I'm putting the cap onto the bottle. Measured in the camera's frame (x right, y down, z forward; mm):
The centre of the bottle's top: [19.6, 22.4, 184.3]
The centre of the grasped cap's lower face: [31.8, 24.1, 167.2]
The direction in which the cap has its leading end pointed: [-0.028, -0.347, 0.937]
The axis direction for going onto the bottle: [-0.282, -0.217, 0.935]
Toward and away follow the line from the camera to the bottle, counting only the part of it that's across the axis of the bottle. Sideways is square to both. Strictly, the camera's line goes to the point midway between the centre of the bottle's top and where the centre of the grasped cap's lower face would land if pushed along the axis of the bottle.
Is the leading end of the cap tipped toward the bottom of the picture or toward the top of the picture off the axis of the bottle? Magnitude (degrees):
up, 15°
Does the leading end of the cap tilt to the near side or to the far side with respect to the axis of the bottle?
far side
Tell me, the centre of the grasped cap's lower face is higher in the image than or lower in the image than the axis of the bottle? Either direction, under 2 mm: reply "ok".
higher
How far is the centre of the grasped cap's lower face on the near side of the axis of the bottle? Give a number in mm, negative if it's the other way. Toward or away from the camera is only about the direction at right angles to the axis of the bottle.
-3.8
